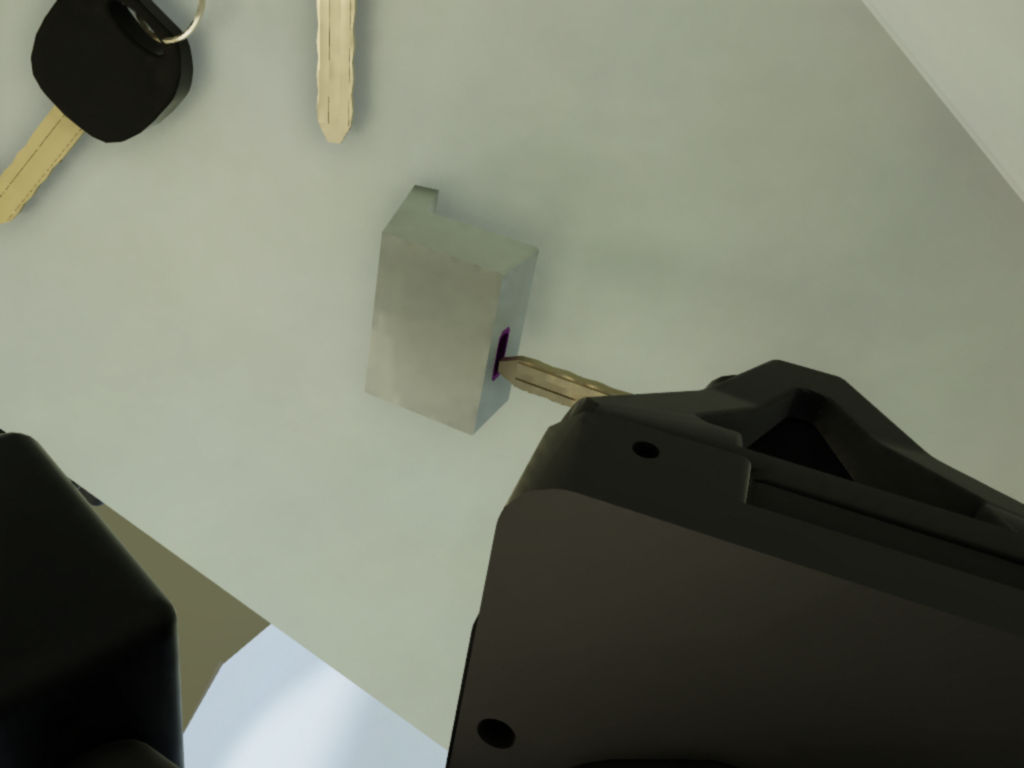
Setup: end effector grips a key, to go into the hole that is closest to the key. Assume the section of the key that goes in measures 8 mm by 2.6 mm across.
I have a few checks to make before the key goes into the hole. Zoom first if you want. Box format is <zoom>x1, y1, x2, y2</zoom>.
<zoom>440, 260, 620, 440</zoom>
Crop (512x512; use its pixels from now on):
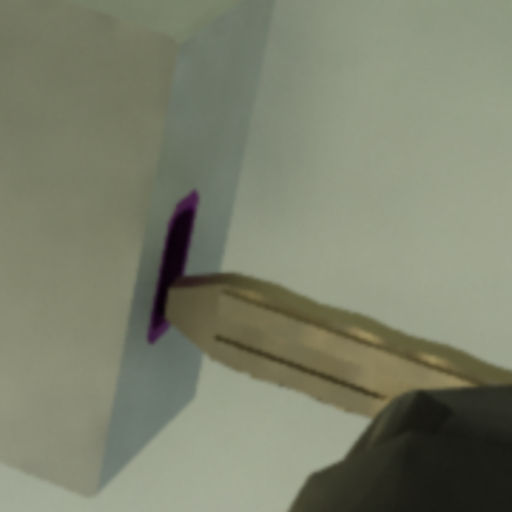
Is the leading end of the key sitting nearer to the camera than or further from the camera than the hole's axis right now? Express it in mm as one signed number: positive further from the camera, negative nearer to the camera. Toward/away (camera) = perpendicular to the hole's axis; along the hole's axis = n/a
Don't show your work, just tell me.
-1.9
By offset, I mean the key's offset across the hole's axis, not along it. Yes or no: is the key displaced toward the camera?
Yes
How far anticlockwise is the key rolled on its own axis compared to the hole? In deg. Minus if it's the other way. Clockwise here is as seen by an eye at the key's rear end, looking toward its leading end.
+12
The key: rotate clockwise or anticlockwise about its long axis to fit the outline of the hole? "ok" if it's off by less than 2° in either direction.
clockwise
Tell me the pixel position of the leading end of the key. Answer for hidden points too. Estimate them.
[170, 297]
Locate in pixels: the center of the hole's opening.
[172, 267]
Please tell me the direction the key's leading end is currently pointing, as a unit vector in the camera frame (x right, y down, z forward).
[-0.92, -0.34, 0.21]
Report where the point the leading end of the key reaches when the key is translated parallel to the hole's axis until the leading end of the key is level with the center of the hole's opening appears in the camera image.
[155, 291]
